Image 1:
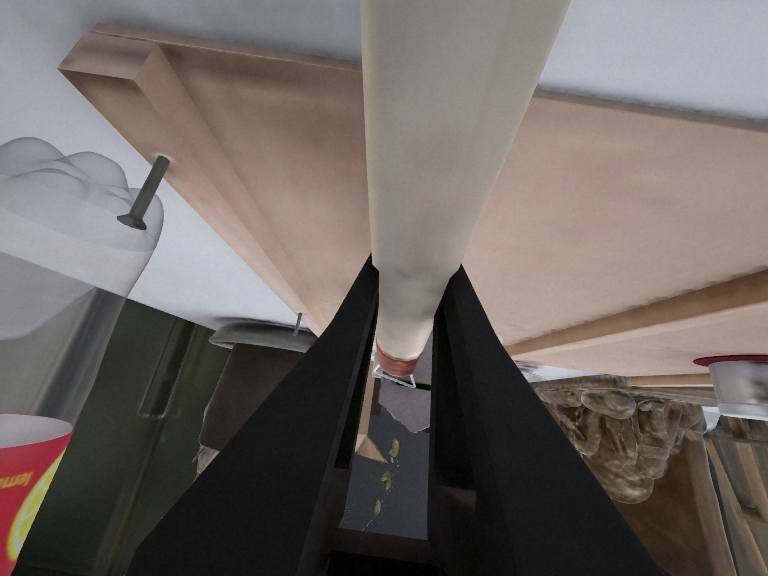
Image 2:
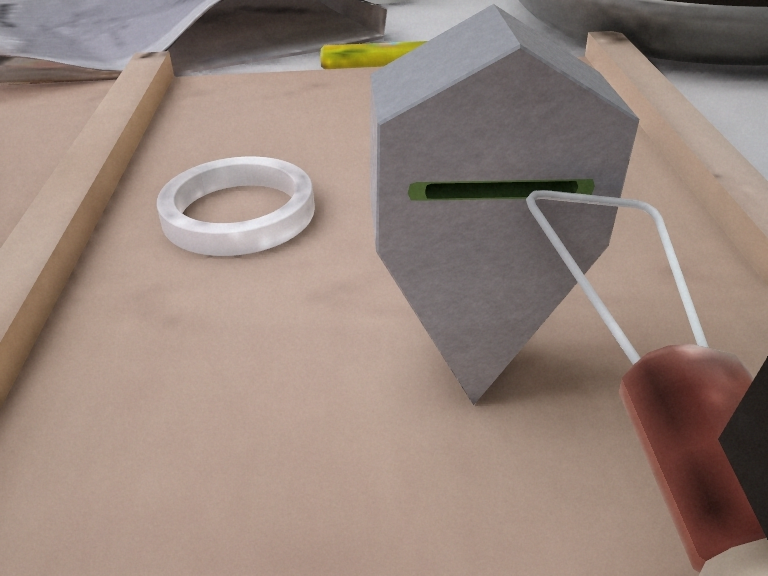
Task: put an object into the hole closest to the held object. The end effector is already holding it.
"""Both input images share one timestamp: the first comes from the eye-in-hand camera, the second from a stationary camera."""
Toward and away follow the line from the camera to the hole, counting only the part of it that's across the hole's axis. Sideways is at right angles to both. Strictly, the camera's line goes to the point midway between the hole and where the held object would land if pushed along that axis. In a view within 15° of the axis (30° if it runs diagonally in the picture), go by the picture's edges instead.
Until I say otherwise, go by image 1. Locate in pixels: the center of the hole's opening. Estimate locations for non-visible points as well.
(419, 385)
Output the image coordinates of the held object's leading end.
(393, 379)
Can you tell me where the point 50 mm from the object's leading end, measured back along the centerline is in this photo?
(397, 362)
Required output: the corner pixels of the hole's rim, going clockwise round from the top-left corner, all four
(396, 378), (442, 387), (442, 392), (395, 384)
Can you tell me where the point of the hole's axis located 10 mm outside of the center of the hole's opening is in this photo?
(421, 385)
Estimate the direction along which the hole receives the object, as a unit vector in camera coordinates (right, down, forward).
[-0.04, 0.34, 0.94]
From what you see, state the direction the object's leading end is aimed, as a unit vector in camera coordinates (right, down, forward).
[-0.01, 0.49, 0.87]
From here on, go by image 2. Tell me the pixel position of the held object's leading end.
(589, 196)
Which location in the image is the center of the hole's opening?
(501, 189)
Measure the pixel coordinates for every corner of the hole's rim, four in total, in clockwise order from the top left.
(425, 183), (579, 180), (576, 196), (424, 198)
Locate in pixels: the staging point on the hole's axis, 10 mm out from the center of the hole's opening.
(510, 212)
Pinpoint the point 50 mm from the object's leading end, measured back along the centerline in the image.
(675, 368)
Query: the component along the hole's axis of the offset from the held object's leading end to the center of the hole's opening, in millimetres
2 mm
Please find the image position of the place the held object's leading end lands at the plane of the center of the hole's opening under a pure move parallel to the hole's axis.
(586, 191)
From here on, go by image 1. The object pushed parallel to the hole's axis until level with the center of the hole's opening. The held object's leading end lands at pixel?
(393, 380)
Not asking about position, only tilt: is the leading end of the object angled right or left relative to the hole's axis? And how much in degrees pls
right, 2 degrees
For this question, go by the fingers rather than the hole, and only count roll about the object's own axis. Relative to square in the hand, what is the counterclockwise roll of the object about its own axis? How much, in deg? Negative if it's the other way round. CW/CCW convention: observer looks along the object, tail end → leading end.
-14
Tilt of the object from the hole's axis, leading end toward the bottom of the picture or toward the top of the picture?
down
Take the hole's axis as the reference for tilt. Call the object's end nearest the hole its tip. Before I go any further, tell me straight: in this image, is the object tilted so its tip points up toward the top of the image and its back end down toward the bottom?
No
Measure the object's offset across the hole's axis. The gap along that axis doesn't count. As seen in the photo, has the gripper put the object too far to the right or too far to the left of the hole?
It has put it too far to the left.
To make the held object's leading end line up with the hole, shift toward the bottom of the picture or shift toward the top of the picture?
down
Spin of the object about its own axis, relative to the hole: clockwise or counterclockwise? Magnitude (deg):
clockwise, 11 degrees
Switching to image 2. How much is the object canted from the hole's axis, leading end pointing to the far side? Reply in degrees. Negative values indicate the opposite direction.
-10
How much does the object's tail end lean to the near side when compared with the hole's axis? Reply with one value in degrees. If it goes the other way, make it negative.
-10
